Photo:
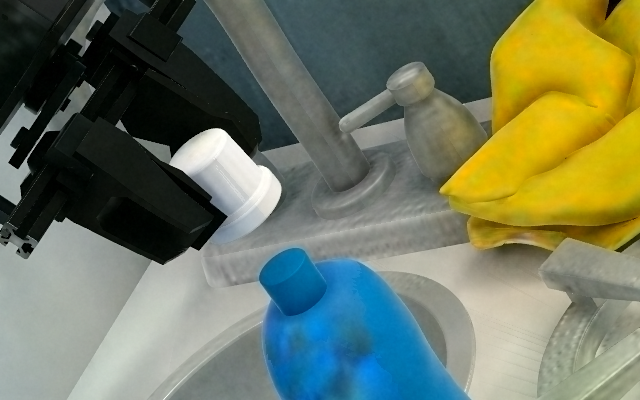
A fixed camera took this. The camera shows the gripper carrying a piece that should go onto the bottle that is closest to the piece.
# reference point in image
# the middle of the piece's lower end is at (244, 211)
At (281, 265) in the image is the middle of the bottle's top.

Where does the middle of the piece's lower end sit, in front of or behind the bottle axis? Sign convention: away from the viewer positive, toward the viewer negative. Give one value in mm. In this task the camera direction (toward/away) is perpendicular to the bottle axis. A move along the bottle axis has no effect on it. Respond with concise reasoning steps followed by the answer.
Bottom at (244, 211), bottle at (281, 265)
Gap along the axis ≈ 20.3 mm
Pushed straight on, it lands at (281, 264)
Its miss has a component of 0.9 px away from the viewer
Scale that way ≈ 1.68 px/mm
Offset = 0.9 / 1.68 = 0.5 mm
So: 0.5
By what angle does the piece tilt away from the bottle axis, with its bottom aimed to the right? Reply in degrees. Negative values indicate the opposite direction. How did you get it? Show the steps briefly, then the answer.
Bottom at (244, 211)
20 mm back along its center line: (202, 161)
If it were straight, that would be at (206, 158)
The difference has a component of 5.3 px to the left
At about 3.67 px/mm, that's 5.3 / 3.67 = 1.4 mm
Its back end leans asin(1.4 / 20) = 4° that way, so its bottom points to the right
So: 4
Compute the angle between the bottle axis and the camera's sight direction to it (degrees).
62°
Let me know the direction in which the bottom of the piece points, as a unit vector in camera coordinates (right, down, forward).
[0.56, 0.69, 0.46]
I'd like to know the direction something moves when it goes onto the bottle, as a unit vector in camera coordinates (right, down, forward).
[0.50, 0.73, 0.46]
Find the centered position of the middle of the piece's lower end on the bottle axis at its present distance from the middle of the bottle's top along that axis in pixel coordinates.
(244, 213)
